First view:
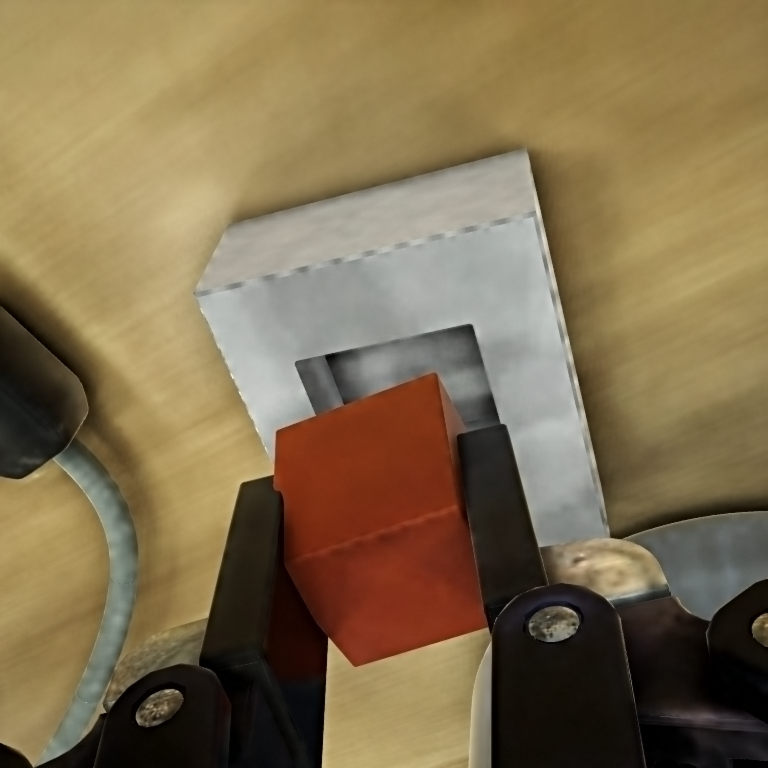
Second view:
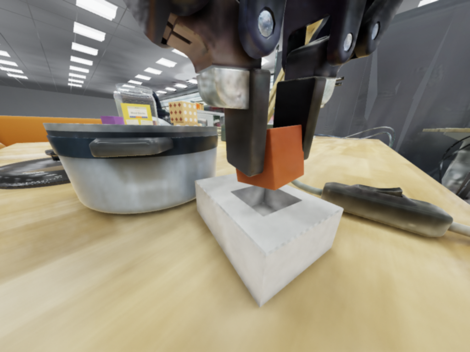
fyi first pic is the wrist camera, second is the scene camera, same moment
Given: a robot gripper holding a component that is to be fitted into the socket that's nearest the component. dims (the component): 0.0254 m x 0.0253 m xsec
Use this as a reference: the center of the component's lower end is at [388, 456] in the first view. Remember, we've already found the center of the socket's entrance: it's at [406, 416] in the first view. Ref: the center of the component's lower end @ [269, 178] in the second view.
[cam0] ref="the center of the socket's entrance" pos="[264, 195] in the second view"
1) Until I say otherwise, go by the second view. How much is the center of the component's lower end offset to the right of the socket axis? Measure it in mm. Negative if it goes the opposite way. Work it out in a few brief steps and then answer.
Leading end at [269, 178], socket at [264, 195]
Gap along the axis ≈ 10.1 mm
Pushed straight in, it lands at [267, 195]
Its miss has a component of 3.2 px to the right
Scale that way ≈ 1.82 px/mm
Offset = 3.2 / 1.82 = 1.8 mm
=> 1.8

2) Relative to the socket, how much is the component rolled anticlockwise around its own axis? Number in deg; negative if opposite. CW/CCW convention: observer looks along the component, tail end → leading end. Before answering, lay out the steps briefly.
Across its leading end, its midline runs from [253, 175] to [291, 182]
Matched to the socket, that would run from [254, 175] to [289, 183]
So it's rolled about 7° anticlockwise
=> 7

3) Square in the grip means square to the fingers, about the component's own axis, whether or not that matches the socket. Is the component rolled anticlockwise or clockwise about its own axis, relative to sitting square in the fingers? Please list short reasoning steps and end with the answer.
Across its leading end, its midline runs from [253, 175] to [291, 182]
Square in the fingers, that would run from [255, 174] to [288, 183]
So it's rolled about 9° anticlockwise
=> anticlockwise

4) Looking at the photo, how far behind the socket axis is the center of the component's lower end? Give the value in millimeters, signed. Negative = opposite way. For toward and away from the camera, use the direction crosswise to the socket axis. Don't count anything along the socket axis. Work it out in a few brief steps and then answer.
The second view: leading end at [269, 178], socket at [264, 195]
The first view: leading end at [388, 456], socket at [406, 416]
Let g be the gap along the axis, d the offset away from the second view's camera, and s the offset to the right in the second view
s ≈ 1.8 mm
In the second view it looks 9.6 mm out along the axis: 0.89 g + 0.45 d - 0.01 s = 9.6
In the first view it looks -2.1 mm across the axis (right is positive): -0.44 d - 0.9 s = -2.1
Solving: g = 10.3 mm, d = 1.1 mm
=> 1.1

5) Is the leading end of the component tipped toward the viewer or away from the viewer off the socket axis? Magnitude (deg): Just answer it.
1 deg toward

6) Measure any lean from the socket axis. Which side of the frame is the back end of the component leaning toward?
Left

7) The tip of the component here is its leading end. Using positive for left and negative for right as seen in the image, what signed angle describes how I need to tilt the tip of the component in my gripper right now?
10°
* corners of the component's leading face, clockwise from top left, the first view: [274, 429], [435, 369], [494, 481], [348, 531]
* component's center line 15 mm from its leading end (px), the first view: [395, 533]
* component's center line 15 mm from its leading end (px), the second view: [267, 151]
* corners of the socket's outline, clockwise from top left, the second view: [230, 191], [265, 182], [302, 200], [263, 216]
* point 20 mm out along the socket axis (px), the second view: [268, 161]
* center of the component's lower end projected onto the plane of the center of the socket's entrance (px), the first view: [393, 416]
